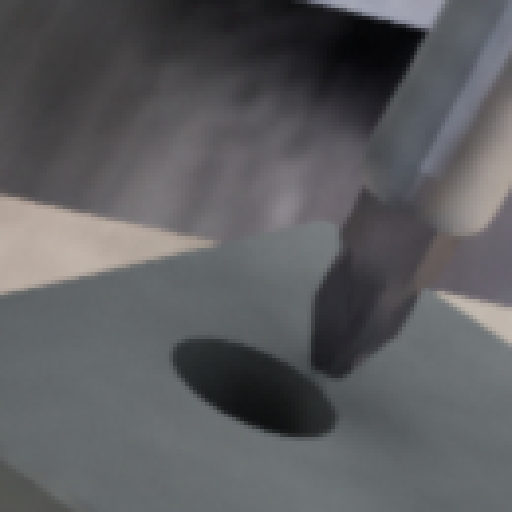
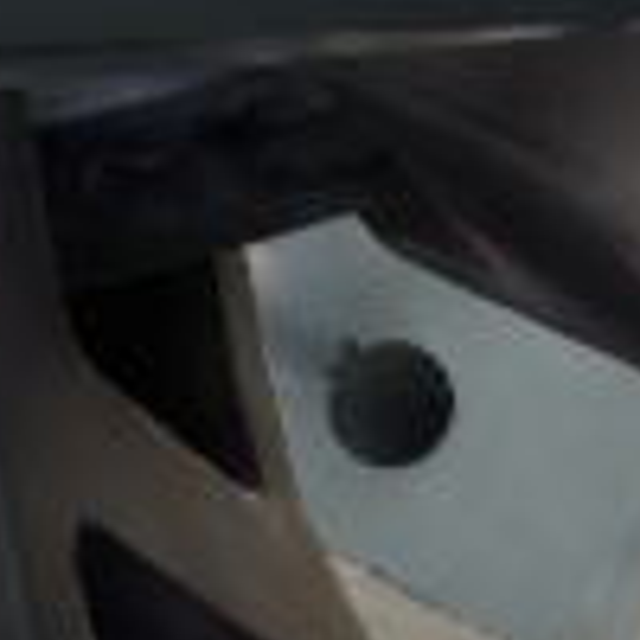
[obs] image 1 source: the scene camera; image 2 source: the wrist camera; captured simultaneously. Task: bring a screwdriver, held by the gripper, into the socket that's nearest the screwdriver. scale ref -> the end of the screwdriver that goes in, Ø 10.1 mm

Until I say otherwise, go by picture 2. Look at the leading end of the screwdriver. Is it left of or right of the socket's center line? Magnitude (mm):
4.2 mm left
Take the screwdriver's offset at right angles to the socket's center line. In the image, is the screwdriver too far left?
Yes
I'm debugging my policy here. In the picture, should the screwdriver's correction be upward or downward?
Downward
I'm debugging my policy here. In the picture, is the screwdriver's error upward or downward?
Upward
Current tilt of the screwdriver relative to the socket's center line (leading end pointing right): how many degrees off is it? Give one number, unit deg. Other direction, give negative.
5.2
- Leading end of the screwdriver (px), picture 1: (326, 370)
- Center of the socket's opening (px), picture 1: (255, 387)
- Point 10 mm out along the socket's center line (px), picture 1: (321, 265)
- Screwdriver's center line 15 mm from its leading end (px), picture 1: (426, 188)
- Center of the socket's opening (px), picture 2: (390, 404)
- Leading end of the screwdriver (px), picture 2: (342, 358)
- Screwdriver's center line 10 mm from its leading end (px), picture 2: (306, 339)
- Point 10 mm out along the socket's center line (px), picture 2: (366, 388)
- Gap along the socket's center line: 1.3 mm
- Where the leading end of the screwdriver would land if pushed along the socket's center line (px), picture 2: (345, 360)
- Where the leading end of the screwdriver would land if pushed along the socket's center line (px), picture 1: (317, 385)
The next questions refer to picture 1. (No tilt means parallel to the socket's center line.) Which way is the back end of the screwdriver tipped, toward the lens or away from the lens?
Away from the lens
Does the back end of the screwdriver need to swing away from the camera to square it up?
No
